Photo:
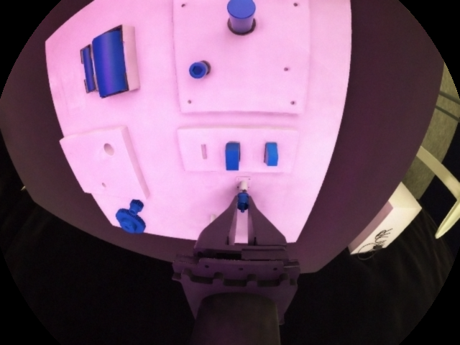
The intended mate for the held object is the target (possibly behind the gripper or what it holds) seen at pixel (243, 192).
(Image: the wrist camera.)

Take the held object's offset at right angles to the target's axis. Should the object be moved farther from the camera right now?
No
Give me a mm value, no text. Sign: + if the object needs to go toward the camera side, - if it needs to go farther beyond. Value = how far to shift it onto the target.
4.0
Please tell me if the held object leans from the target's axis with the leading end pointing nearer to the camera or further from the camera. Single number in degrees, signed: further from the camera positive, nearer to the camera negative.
-1
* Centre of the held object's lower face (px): [243, 196]
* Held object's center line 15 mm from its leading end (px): [242, 206]
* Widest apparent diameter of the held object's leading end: 13 px
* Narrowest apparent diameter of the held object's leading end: 9 px
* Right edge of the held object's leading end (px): [249, 196]
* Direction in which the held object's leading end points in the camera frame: [0.08, -0.59, 0.80]
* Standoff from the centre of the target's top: 3.1 mm
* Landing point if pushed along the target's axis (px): [243, 194]
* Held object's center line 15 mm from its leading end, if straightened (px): [242, 206]
